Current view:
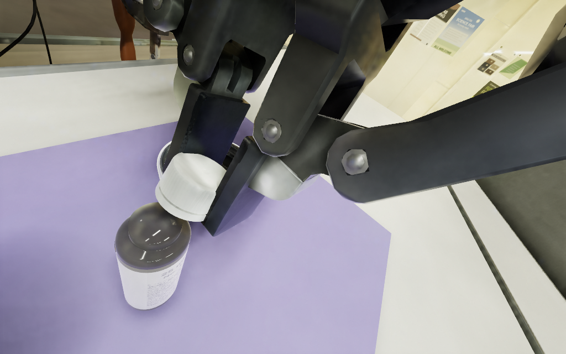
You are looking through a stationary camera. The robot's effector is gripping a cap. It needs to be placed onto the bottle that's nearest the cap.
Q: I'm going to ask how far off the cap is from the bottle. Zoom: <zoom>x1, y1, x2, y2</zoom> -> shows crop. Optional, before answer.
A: <zoom>90, 90, 290, 290</zoom>
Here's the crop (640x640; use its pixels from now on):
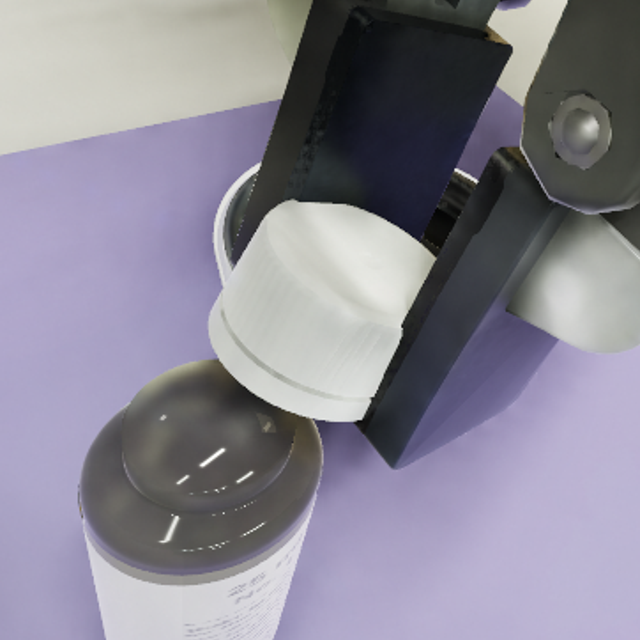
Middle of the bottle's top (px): [214, 419]
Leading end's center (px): [314, 348]
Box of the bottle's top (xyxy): [122, 359, 296, 488]
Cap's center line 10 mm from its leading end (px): [355, 283]
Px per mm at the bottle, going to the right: 10.8
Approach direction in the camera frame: [-0.42, 0.67, 0.62]
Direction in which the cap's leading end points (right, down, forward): [-0.60, 0.74, 0.32]
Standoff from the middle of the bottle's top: 6.9 mm
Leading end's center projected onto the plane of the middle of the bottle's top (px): [306, 383]
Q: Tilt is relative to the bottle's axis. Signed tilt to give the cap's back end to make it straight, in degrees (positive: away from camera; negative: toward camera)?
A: -12°
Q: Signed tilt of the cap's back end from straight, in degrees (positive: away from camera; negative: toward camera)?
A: +12°
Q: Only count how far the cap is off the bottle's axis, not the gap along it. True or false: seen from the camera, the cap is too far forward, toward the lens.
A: False
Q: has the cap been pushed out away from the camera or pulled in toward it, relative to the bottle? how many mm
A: pushed out away from the camera, 5.2 mm
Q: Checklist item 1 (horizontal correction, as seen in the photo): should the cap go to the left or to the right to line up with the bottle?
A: Left
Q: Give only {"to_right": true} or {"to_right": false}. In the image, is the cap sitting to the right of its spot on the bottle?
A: {"to_right": true}
